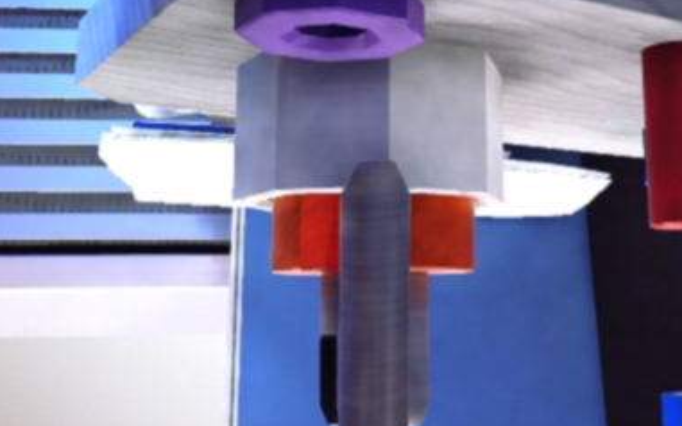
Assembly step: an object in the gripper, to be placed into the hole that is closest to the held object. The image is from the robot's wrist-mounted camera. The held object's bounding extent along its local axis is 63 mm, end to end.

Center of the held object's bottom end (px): [376, 159]
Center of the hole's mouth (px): [330, 38]
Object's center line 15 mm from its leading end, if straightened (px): [375, 311]
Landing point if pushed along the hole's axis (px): [377, 39]
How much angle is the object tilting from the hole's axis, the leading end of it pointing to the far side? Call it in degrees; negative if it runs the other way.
-9
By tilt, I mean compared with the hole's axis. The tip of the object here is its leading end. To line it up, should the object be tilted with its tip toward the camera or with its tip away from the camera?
Tilt it 9° with its tip away from the camera.
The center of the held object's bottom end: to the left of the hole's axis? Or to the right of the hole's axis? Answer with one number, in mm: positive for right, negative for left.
4.8
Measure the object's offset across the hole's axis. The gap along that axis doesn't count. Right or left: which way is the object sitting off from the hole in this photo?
right
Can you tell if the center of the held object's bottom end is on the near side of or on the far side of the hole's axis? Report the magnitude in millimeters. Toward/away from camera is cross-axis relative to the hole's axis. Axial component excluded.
0.2 mm to the far side
